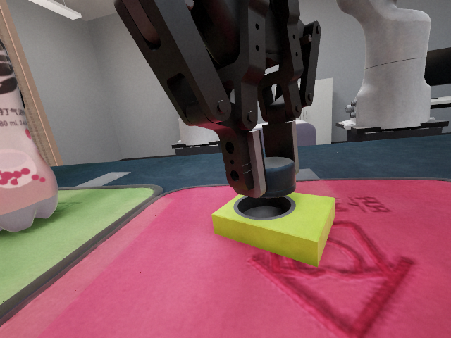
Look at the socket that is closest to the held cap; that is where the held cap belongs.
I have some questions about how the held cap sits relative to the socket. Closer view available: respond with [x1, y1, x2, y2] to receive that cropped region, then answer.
[210, 100, 340, 230]
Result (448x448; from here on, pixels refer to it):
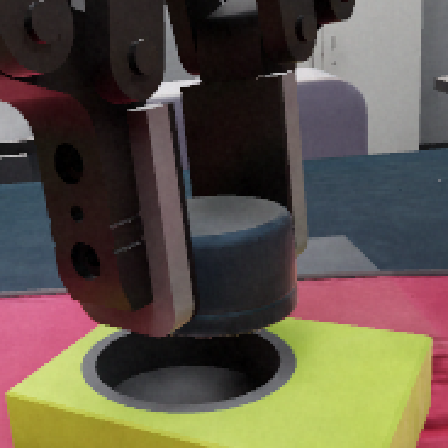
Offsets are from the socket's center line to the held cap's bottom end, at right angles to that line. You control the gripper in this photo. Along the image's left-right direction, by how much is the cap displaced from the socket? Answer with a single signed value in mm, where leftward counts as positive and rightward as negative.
-5.5 mm
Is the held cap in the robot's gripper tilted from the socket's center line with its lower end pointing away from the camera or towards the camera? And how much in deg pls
0.4° away
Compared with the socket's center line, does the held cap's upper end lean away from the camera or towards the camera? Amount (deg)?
0.4° towards
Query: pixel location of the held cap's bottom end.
(210, 302)
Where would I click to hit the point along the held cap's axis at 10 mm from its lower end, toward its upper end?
(206, 253)
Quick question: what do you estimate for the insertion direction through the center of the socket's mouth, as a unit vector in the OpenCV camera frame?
[0.12, 0.96, 0.27]
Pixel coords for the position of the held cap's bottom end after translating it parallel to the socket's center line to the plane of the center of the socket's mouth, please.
(214, 357)
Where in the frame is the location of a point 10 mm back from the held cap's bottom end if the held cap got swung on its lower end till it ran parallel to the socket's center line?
(207, 253)
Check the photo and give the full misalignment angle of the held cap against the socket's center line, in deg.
0.7
